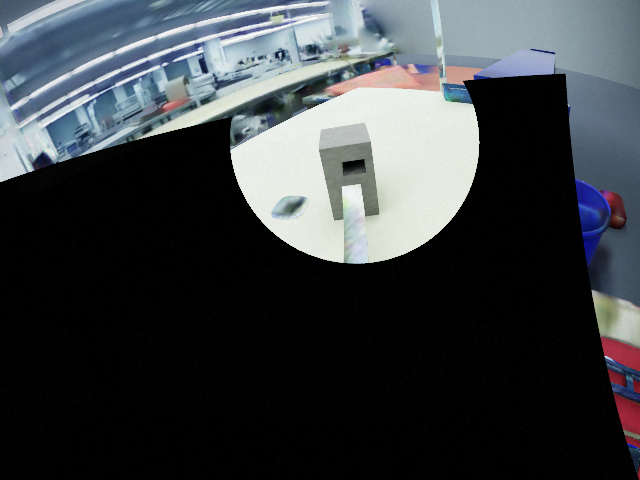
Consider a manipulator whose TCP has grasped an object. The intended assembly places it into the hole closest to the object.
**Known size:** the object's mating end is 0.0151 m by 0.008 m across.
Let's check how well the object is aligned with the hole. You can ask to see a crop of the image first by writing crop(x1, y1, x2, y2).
crop(310, 130, 410, 230)
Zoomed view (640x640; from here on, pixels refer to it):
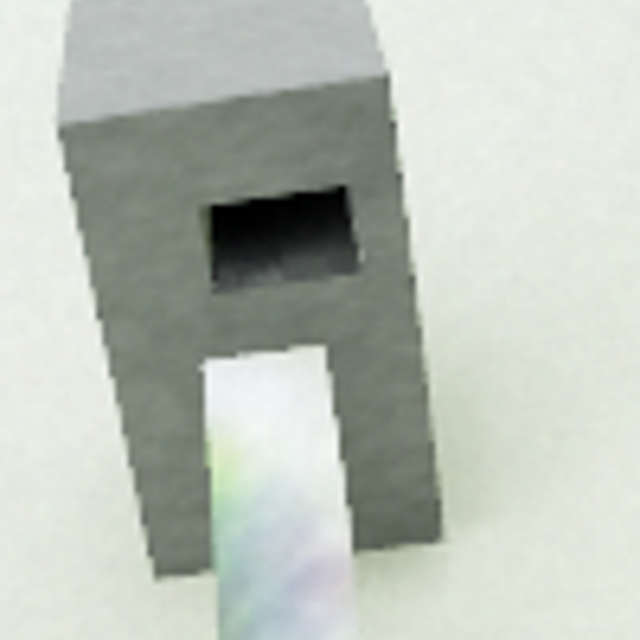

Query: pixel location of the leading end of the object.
(267, 379)

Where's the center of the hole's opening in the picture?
(281, 240)

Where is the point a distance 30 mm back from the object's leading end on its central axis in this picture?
(282, 531)

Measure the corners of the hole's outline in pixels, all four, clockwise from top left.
(198, 207), (349, 185), (362, 273), (214, 294)

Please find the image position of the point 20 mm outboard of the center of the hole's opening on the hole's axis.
(290, 307)

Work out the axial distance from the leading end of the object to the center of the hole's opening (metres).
0.0279 m

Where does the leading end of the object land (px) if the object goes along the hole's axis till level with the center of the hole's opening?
(257, 279)

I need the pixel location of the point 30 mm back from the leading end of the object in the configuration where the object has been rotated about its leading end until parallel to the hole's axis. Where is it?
(279, 511)

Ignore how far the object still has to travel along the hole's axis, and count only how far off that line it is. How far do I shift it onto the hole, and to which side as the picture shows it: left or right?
3.9 mm to the right

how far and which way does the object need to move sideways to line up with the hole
3.9 mm right

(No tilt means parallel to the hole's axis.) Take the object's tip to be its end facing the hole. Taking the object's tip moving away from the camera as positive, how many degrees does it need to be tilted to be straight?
6°

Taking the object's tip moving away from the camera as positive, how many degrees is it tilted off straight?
-6°

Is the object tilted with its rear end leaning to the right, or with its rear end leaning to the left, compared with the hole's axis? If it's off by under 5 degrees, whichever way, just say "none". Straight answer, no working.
none

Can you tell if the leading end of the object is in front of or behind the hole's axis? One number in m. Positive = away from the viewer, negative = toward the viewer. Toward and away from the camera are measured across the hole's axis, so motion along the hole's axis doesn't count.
+0.0056

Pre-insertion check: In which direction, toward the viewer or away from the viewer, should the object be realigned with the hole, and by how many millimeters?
Toward the viewer, 5.6 mm
